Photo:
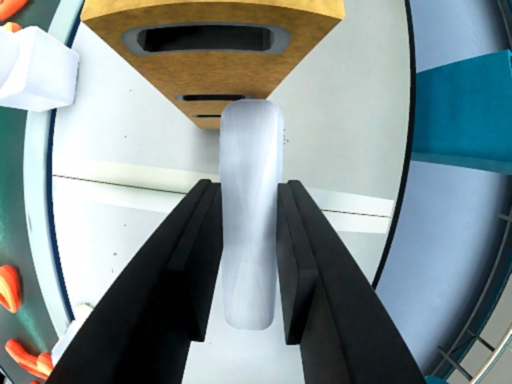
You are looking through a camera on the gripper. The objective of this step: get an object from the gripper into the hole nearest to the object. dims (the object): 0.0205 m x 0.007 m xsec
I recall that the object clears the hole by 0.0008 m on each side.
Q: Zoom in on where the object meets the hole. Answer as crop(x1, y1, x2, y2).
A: crop(140, 60, 430, 350)
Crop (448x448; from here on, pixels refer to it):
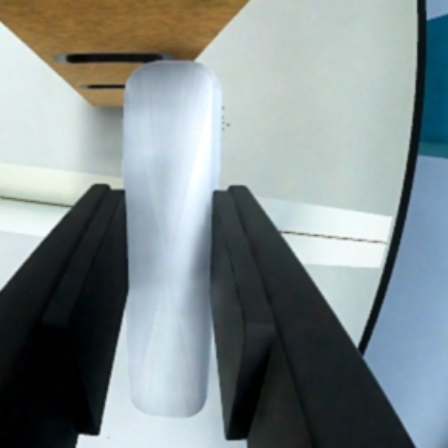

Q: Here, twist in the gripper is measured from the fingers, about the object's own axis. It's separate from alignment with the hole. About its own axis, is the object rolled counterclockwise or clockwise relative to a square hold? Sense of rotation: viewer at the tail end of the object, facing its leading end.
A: counterclockwise

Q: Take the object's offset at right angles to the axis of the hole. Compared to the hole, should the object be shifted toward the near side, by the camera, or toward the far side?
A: Toward the far side, 3.5 mm.

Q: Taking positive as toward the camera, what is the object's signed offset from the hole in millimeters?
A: +3.5 mm

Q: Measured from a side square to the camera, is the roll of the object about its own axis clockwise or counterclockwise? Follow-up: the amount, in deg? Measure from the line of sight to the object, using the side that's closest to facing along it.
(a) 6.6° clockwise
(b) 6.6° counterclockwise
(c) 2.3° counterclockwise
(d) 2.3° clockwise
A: b

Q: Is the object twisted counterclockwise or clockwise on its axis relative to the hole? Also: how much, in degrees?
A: 13.7° counterclockwise

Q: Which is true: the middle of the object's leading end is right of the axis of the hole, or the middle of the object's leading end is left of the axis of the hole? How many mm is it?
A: 12.8 mm right

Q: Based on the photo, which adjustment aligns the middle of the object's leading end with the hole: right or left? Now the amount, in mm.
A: 12.8 mm left

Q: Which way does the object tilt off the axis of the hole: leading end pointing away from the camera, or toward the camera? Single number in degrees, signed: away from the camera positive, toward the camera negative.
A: 1.2

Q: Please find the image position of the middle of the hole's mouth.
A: (113, 58)

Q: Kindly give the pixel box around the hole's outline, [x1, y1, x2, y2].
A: [64, 53, 163, 62]

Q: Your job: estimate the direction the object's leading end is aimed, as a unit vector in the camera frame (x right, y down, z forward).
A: [0.02, -0.99, -0.16]

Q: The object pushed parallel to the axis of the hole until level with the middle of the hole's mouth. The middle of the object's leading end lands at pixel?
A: (173, 55)

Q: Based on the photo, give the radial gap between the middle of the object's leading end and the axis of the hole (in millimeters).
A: 13.2
